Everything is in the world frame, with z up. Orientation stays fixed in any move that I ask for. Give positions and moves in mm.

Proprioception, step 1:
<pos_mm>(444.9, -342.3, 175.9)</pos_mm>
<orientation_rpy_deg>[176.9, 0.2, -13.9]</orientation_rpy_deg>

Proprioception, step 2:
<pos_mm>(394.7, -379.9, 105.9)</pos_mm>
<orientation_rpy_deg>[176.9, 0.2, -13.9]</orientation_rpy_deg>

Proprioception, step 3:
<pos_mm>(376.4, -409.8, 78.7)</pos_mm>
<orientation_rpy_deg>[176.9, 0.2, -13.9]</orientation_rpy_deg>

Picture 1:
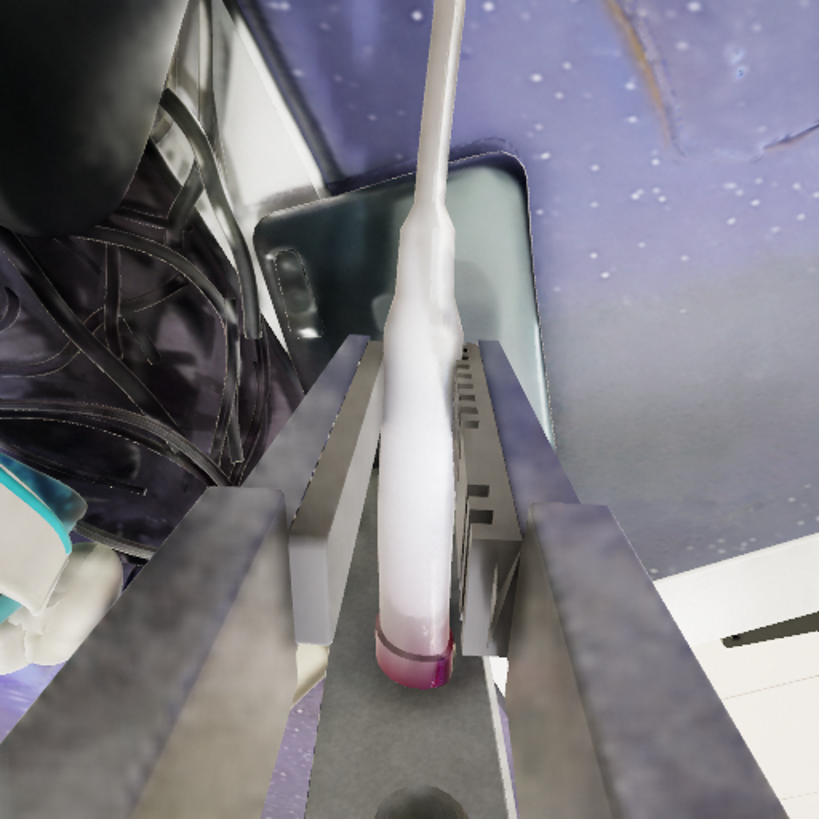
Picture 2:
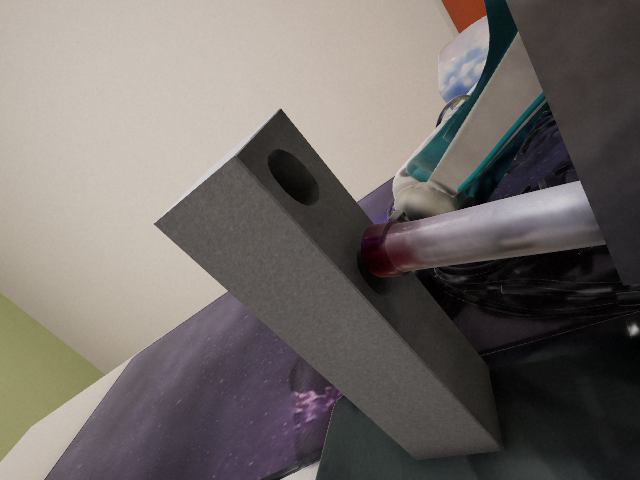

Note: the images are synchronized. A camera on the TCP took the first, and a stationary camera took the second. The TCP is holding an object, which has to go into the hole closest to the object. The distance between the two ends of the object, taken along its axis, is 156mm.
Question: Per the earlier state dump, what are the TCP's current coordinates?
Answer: (376.4, -409.8, 78.7)
